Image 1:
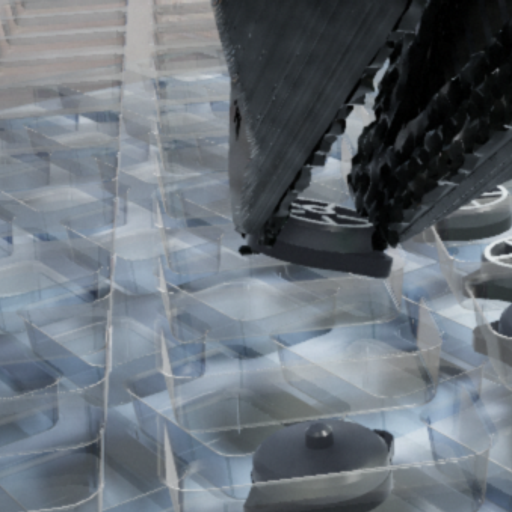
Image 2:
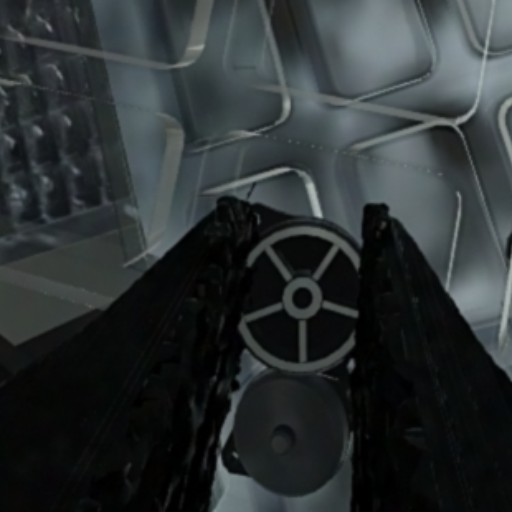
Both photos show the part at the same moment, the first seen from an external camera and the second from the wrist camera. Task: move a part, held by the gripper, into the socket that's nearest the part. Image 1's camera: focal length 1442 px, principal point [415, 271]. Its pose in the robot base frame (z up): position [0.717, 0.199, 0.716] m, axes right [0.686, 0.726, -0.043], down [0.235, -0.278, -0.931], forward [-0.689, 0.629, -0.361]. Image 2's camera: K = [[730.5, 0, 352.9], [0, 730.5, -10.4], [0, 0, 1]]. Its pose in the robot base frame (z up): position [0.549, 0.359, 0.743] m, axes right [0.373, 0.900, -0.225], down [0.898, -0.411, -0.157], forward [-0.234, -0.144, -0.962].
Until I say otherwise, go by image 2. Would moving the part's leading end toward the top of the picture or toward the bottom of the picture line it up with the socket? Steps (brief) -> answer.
Leading end at [303, 288], socket at [319, 234]
Gap along the axis ≈ 13.6 mm
Pushed straight in, it lands at [328, 267]
Its miss has a component of 32.4 px toward the bottom of the picture
Scale that way ≈ 6.75 px/mm
Offset = 32.4 / 6.75 = 4.8 mm
Final answer: up

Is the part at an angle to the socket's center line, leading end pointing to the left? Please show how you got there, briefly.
Leading end at [303, 288]
10 mm back along its center line: [302, 303]
If it were straight, that would be at [279, 307]
The difference has a component of 21.7 px to the right
At about 7.79 px/mm, that's 21.7 / 7.79 = 2.8 mm
Its back end leans asin(2.8 / 10) = 16° that way, so its leading end points to the left
Final answer: yes

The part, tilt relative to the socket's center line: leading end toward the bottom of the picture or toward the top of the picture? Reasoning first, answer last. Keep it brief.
Leading end at [303, 288]
10 mm back along its center line: [302, 303]
If it were straight, that would be at [279, 307]
The difference has a component of 4.6 px toward the top of the picture
At about 8.6 px/mm, that's 4.6 / 8.6 = 0.5 mm
Its back end leans asin(0.5 / 10) = 3° that way, so its leading end points toward the bottom of the picture
Final answer: down

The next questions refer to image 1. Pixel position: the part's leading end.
[310, 252]

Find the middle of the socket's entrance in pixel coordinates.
[297, 327]

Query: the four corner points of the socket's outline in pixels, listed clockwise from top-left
[158, 309], [417, 282], [449, 346], [160, 378]

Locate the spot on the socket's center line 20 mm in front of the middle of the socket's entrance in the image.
[287, 203]

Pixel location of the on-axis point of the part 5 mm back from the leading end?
[316, 220]

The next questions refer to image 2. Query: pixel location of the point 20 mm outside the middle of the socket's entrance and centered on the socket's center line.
[277, 260]

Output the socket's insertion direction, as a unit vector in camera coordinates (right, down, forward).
[0.23, 0.16, 0.96]

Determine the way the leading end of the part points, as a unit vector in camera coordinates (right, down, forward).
[-0.05, 0.21, 0.98]

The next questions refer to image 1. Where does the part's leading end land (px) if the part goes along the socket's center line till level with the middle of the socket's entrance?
[316, 336]

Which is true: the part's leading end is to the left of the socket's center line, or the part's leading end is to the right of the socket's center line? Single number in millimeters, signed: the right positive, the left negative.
2.8

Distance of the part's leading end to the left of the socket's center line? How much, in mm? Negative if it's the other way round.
-2.8
